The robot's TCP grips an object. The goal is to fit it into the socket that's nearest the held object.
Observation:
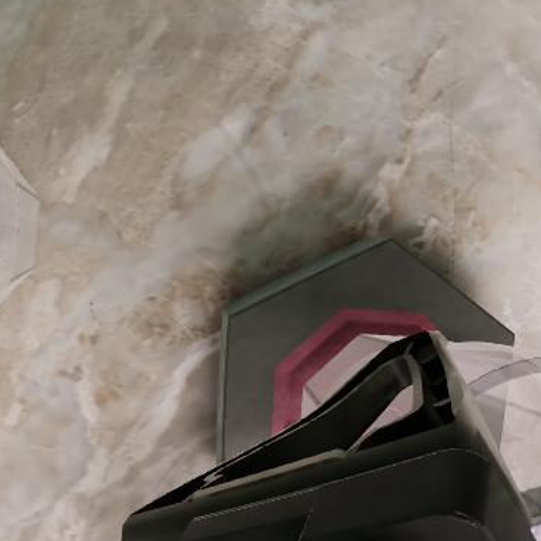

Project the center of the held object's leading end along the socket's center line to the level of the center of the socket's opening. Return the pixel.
(380, 417)
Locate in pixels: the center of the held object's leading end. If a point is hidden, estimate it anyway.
(384, 420)
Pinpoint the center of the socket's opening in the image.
(374, 412)
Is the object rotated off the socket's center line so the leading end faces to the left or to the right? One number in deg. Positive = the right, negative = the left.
-3.9
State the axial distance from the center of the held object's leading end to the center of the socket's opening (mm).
5 mm
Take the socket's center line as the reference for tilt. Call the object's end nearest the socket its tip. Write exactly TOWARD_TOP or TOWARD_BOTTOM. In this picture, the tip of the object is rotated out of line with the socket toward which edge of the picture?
TOWARD_TOP
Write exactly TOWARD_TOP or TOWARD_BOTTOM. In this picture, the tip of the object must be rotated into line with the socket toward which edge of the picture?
TOWARD_BOTTOM
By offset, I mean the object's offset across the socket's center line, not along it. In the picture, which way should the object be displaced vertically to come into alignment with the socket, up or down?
Up
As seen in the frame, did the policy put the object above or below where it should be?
Below
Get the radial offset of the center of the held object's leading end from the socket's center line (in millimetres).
3 mm
